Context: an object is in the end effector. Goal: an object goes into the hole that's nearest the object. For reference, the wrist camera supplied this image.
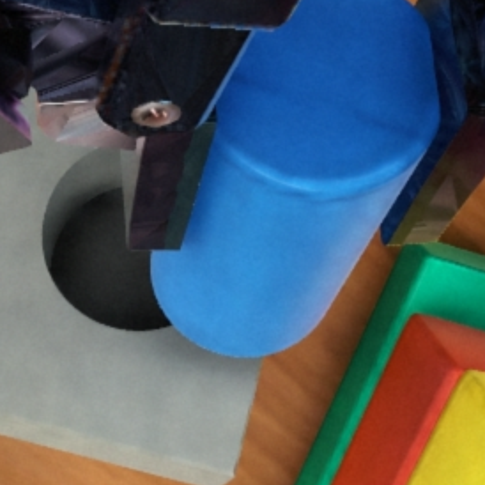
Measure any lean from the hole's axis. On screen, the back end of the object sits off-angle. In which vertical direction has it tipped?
Up

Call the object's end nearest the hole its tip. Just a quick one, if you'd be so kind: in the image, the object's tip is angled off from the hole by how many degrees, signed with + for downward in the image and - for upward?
+8°

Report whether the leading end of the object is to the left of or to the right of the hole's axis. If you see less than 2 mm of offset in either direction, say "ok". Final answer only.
right

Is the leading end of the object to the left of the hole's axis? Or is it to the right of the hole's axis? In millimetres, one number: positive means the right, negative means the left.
16.3

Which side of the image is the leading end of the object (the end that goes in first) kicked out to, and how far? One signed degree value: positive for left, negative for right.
3°

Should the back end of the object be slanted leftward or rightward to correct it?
It should be slanted leftward.

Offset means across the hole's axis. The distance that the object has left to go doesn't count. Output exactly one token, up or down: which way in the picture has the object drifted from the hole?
down

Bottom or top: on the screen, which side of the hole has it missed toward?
bottom
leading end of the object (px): (242, 269)
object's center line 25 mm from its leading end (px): (268, 205)
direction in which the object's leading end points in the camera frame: [-0.02, 0.30, 0.95]
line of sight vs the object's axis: 23 deg
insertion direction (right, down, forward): [0.03, 0.17, 0.99]
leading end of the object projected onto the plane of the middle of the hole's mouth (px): (240, 274)
